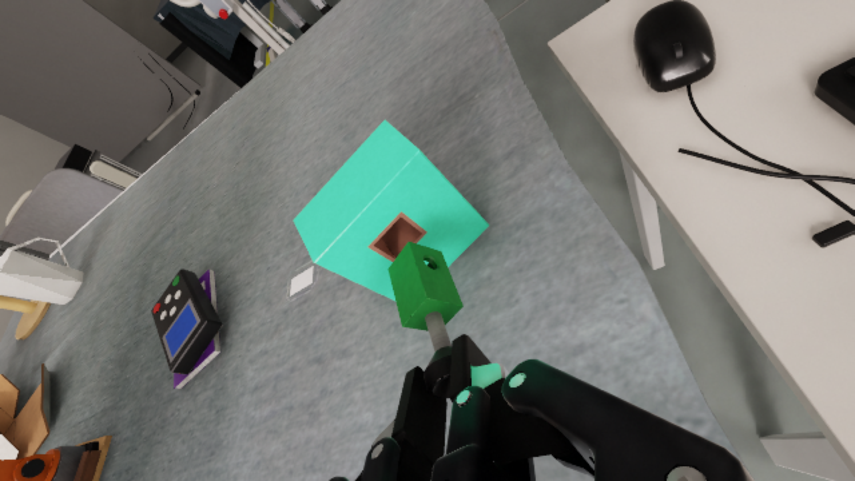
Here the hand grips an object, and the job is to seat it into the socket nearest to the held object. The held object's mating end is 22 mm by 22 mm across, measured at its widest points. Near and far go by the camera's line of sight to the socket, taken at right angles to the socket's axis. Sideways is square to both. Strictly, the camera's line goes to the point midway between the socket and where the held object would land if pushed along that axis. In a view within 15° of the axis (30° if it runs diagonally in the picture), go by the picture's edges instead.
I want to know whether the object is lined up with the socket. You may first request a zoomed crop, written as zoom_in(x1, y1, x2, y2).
zoom_in(300, 150, 540, 390)
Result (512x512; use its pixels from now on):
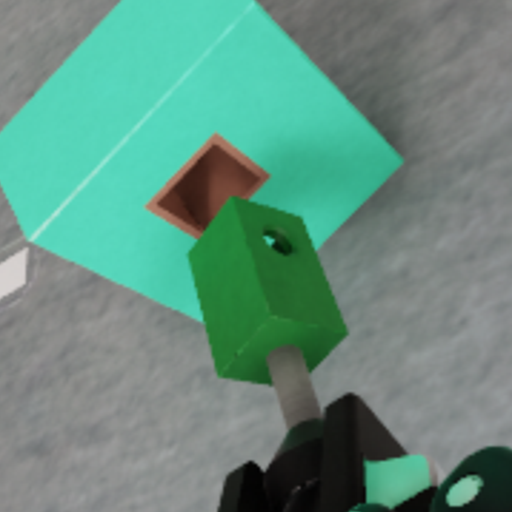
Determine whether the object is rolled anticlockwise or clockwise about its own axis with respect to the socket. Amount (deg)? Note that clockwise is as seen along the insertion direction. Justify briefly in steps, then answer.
Across its leading end, its midline runs from (208, 224) to (279, 244)
Matched to the socket, that would run from (218, 215) to (269, 253)
So it's rolled about 20° anticlockwise
=> 20 degrees anticlockwise
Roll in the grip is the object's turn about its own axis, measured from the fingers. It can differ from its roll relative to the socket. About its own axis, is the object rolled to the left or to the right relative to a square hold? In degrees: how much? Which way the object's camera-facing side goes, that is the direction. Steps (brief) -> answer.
Across its leading end, its midline runs from (208, 224) to (279, 244)
Square in the fingers, that would run from (218, 215) to (269, 253)
So it's rolled about 20° to the left
=> 20 degrees left
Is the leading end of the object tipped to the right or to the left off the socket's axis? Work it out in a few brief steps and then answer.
Leading end at (244, 235)
50 mm back along its center line: (298, 401)
If it were straight, that would be at (354, 376)
The difference has a component of 59.9 px to the left
At about 4.71 px/mm, that's 59.9 / 4.71 = 12.7 mm
Its tail end leans asin(12.7 / 50) = 15° that way, so its leading end points to the right
=> Right
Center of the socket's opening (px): (210, 191)
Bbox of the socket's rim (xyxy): [155, 142, 261, 235]
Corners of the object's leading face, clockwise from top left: (231, 194), (302, 216), (256, 271), (186, 253)
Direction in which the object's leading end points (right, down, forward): [-0.25, -0.67, 0.70]
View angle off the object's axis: 48 degrees
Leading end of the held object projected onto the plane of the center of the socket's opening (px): (207, 187)
